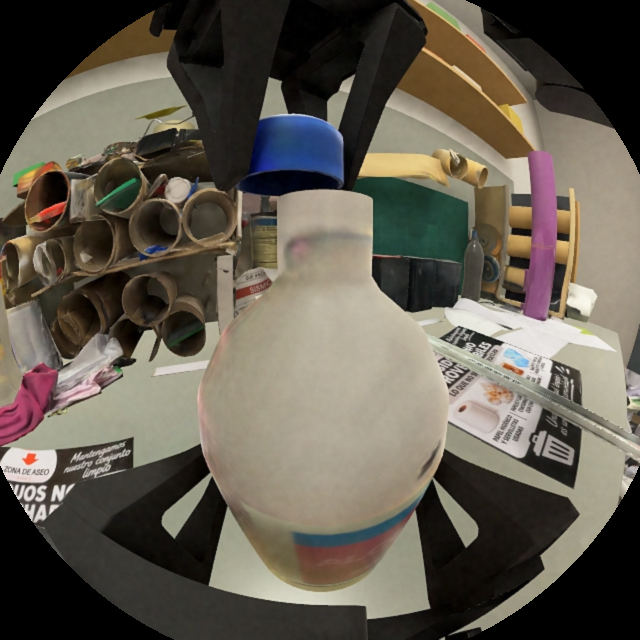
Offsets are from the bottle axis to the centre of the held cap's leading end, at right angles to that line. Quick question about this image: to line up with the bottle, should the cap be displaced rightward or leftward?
It should be displaced rightward.

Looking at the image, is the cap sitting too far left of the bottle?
Yes

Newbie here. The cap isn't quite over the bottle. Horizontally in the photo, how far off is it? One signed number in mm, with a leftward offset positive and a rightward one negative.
+9.3 mm
